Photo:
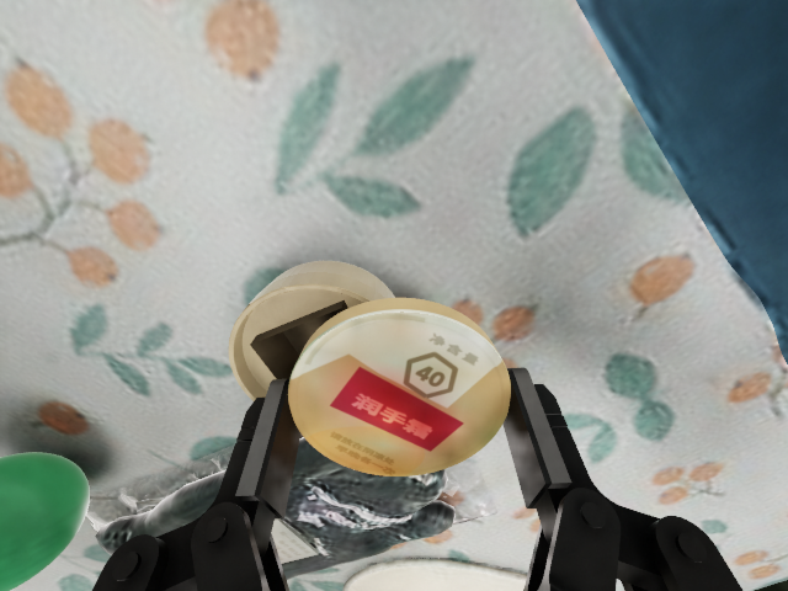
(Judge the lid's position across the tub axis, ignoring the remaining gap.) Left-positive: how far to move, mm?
29.8 mm
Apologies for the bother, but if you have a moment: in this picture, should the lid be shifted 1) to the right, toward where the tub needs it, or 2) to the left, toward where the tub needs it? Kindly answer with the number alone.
2
